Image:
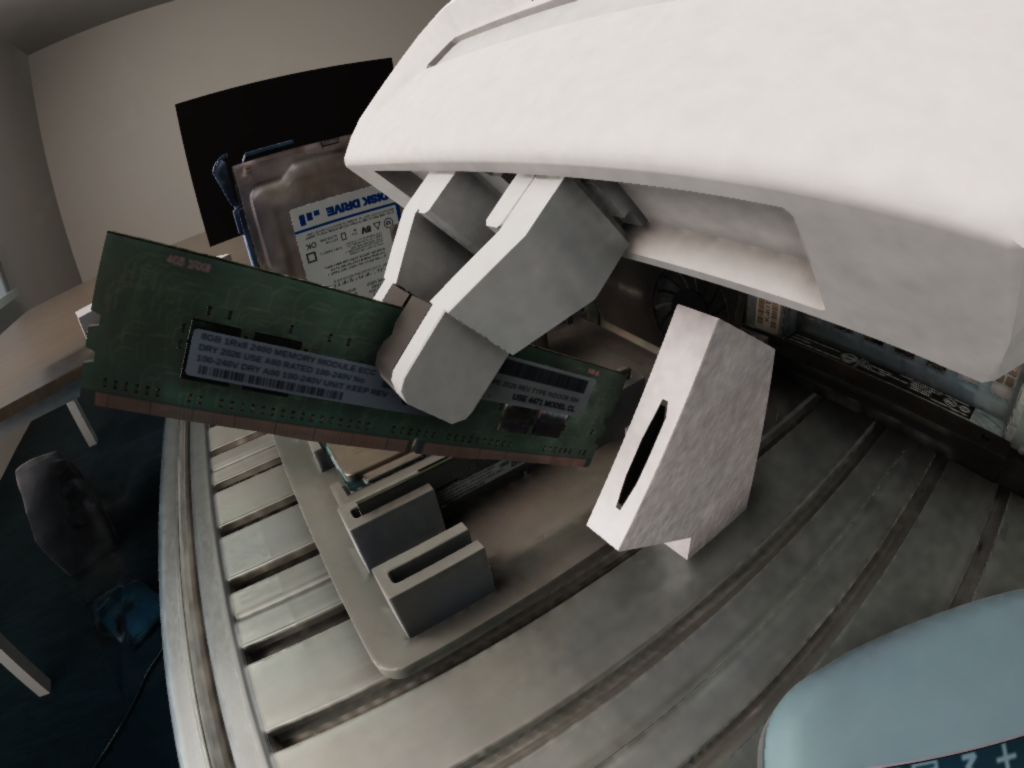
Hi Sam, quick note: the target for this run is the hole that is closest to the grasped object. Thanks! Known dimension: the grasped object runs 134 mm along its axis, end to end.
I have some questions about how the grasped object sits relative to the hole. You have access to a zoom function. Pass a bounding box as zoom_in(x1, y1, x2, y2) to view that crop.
zoom_in(120, 10, 750, 640)
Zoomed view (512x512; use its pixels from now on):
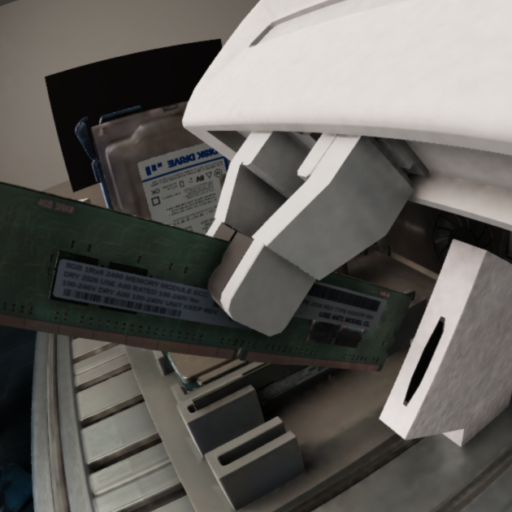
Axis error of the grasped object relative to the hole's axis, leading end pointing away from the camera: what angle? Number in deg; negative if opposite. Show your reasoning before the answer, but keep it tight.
If it were straight, the grasped object would be seen about 39° from end-on
It's seen about 39° from end-on
Its rear end leans 39 - 39 = 0°
Answer: 0
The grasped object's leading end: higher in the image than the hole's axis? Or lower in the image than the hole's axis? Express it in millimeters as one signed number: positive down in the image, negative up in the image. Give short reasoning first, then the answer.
Leading end at (395, 334), hole at (424, 362)
Gap along the axis ≈ 1.0 mm
Pushed straight in, it lands at (397, 334)
Its miss has a component of 25.9 px up in the image
Scale that way ≈ 2.78 px/mm
Offset = 25.9 / 2.78 = 9.3 mm
Answer: -9.3
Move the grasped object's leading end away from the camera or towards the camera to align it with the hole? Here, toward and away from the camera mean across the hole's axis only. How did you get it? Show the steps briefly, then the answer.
Leading end at (395, 334), hole at (424, 362)
Gap along the axis ≈ 1.0 mm
Pushed straight in, it lands at (397, 334)
Its miss has a component of 29.3 px away from the camera
Scale that way ≈ 2.2 px/mm
Offset = 29.3 / 2.2 = 13.3 mm
Answer: towards
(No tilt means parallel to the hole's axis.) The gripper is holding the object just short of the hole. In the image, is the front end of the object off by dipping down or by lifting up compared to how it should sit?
down
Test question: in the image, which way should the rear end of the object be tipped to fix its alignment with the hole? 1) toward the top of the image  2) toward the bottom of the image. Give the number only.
2
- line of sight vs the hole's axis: 35 deg
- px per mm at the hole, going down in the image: 2.9
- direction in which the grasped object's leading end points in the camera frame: [0.75, 0.17, 0.64]
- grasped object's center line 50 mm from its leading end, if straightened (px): (285, 319)
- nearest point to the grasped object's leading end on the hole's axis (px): (422, 362)
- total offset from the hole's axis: 16.3 mm
